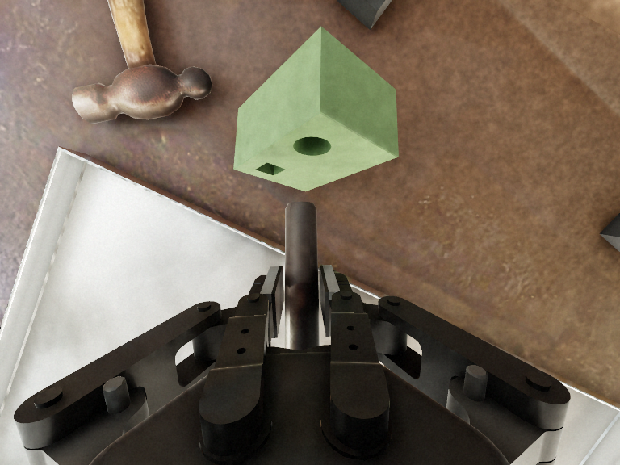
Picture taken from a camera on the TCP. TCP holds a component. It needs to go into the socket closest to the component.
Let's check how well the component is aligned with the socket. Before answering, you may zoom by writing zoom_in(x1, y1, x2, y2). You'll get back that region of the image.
zoom_in(140, 120, 420, 400)
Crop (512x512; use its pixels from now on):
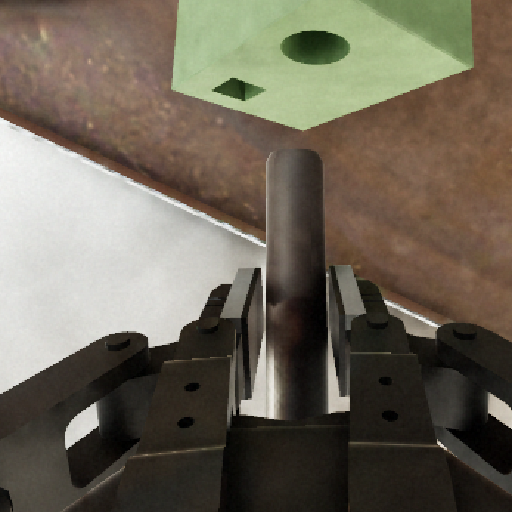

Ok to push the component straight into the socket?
No. Swing the component's back end 2 deg left and 5 deg closer to the camera, pivoting on its leading end. Shift the component 5 mm right and 10 mm closer to the camera. Then push it straight in.

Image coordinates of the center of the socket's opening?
(315, 48)

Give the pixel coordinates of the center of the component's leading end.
(294, 154)

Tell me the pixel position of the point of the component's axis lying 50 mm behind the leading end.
(296, 318)

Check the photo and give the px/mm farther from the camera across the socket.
1.6

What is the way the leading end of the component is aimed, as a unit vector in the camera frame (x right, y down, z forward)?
[-0.01, -0.99, 0.11]

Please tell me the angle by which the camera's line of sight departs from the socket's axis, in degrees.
62 deg

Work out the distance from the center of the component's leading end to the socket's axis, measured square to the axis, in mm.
12 mm
